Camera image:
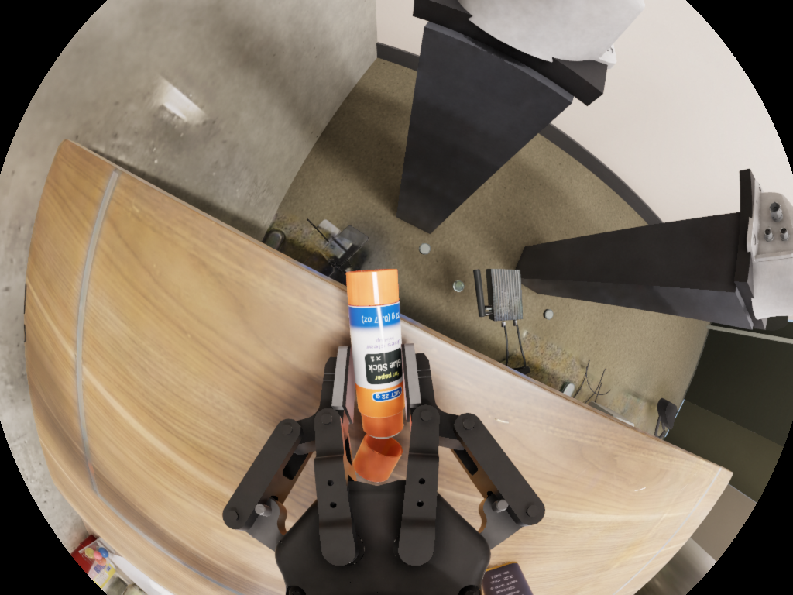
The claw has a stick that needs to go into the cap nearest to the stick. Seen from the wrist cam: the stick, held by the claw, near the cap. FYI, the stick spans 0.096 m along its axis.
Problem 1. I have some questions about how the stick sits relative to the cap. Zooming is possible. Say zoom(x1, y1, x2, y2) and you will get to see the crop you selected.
zoom(290, 260, 500, 470)
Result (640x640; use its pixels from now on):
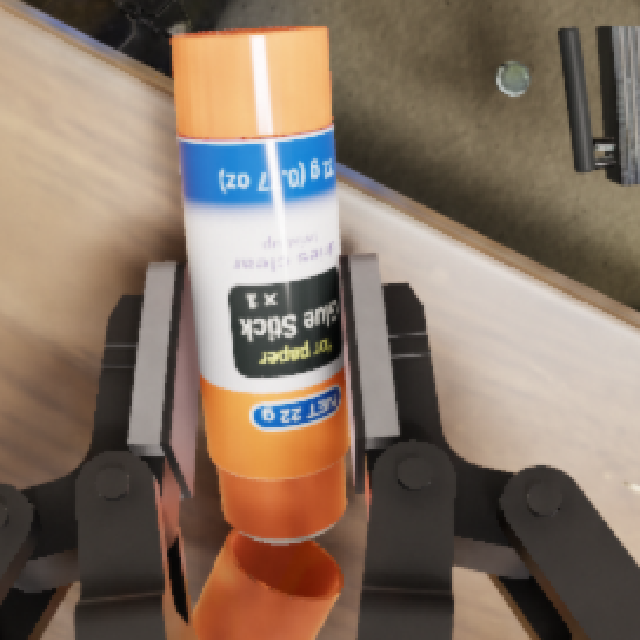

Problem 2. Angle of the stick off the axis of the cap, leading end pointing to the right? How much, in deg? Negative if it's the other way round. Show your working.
Leading end at (285, 514)
50 mm back along its center line: (266, 283)
If it were straight, that would be at (384, 298)
The difference has a component of 111.7 px to the left
At about 5.43 px/mm, that's 111.7 / 5.43 = 20.6 mm
Its back end leans asin(20.6 / 50) = 24° that way, so its leading end points to the right
So: 24

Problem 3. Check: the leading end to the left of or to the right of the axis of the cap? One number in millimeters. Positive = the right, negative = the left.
-4.3

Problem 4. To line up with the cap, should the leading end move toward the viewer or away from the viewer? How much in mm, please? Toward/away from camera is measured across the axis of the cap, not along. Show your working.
Leading end at (285, 514), cap at (285, 560)
Gap along the axis ≈ 15.3 mm
Pushed straight in, it lands at (258, 570)
Its miss has a component of 20.6 px toward the viewer
Scale that way ≈ 2.42 px/mm
Offset = 20.6 / 2.42 = 8.5 mm
So: Away, 8.5 mm

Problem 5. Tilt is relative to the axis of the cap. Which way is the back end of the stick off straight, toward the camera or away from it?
Toward the camera, by 9°.

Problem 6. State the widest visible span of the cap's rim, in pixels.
115 px

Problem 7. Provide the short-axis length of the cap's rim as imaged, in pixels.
58 px

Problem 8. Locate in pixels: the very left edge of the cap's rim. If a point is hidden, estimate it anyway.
(233, 535)

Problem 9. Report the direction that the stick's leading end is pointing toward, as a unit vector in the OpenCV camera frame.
[0.05, 0.99, 0.13]

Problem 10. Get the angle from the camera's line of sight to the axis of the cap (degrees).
59°

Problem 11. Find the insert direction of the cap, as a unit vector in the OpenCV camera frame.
[-0.38, 0.92, 0.06]

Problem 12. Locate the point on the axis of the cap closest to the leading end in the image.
(312, 506)

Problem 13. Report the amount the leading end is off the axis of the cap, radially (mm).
9.5 mm
